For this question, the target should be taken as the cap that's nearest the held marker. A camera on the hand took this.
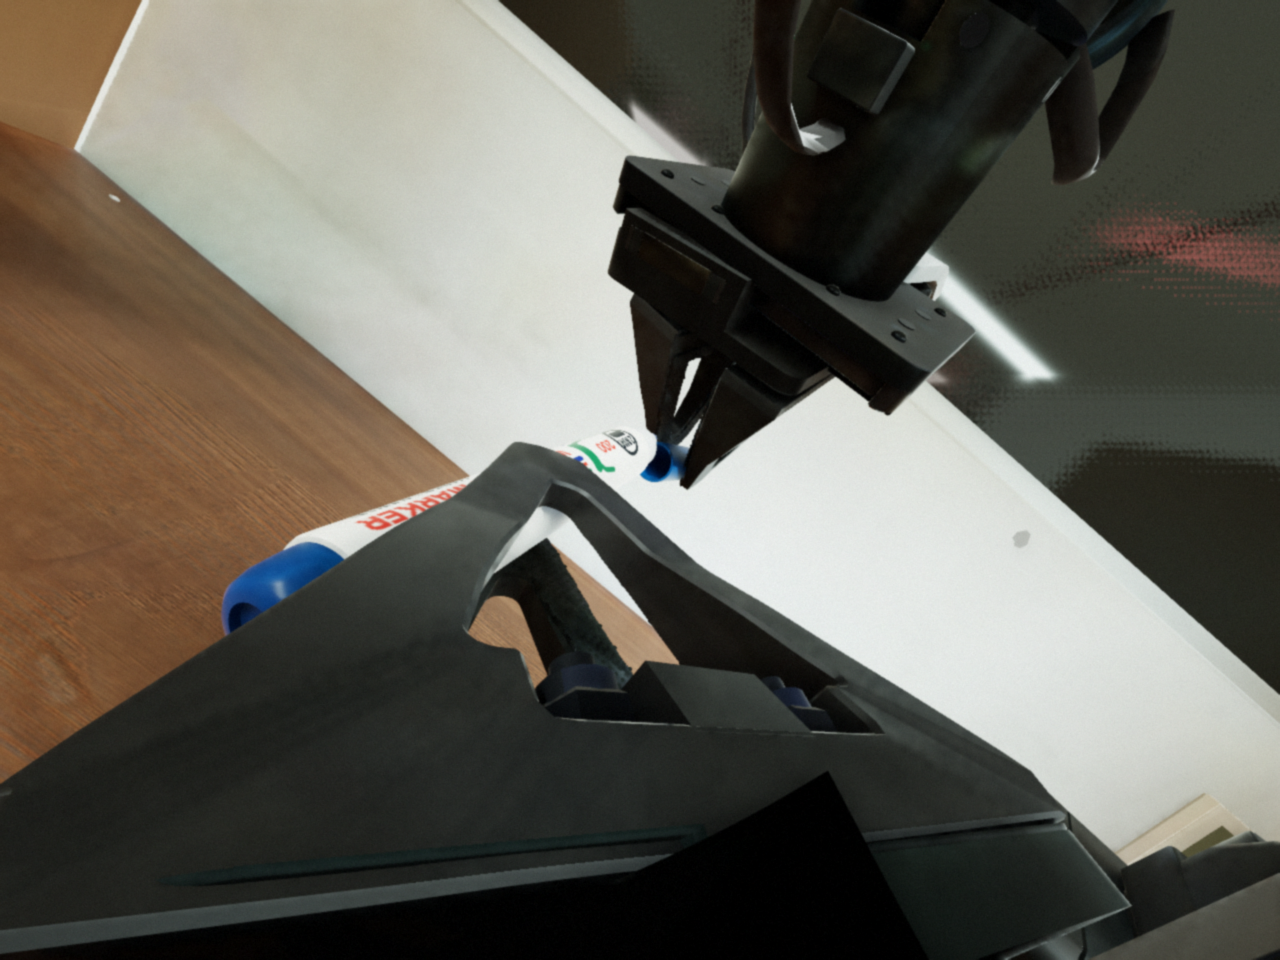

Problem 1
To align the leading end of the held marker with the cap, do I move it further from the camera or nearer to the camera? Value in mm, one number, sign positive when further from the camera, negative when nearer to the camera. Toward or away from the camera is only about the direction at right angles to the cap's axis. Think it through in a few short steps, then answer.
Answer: Leading end at (654, 437), cap at (654, 461)
Gap along the axis ≈ 12.9 mm
Pushed straight in, it lands at (666, 439)
Its miss has a component of 10.5 px nearer to the camera
Scale that way ≈ 2.51 px/mm
Offset = 10.5 / 2.51 = 4.2 mm
Answer: 4.2
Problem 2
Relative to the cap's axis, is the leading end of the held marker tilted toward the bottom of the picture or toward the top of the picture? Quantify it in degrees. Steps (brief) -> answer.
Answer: Leading end at (654, 437)
30 mm back along its center line: (622, 453)
If it were straight, that would be at (616, 431)
The difference has a component of 21.5 px toward the bottom of the picture
At about 3.47 px/mm, that's 21.5 / 3.47 = 6.2 mm
Its back end leans asin(6.2 / 30) = 12° that way, so its leading end points toward the top of the picture
Answer: Up, 12°
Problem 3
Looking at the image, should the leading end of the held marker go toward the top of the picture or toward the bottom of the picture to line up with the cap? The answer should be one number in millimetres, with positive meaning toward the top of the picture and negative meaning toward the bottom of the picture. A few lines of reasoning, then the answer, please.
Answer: Leading end at (654, 437), cap at (654, 461)
Gap along the axis ≈ 12.9 mm
Pushed straight in, it lands at (666, 439)
Its miss has a component of 23.3 px toward the top of the picture
Scale that way ≈ 2.69 px/mm
Offset = 23.3 / 2.69 = 8.7 mm
Answer: -8.7
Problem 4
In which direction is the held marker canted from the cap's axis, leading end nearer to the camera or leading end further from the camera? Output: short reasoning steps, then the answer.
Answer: Leading end at (654, 437)
30 mm back along its center line: (622, 453)
If it were straight, that would be at (616, 431)
The difference has a component of 6.7 px nearer to the camera
At about 3.13 px/mm, that's 6.7 / 3.13 = 2.1 mm
Its back end leans asin(2.1 / 30) = 4° that way, so its leading end points further from the camera
Answer: Further
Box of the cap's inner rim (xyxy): [637, 444, 670, 479]
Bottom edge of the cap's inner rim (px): (652, 479)
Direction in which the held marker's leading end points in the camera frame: [0.34, -0.23, 0.91]
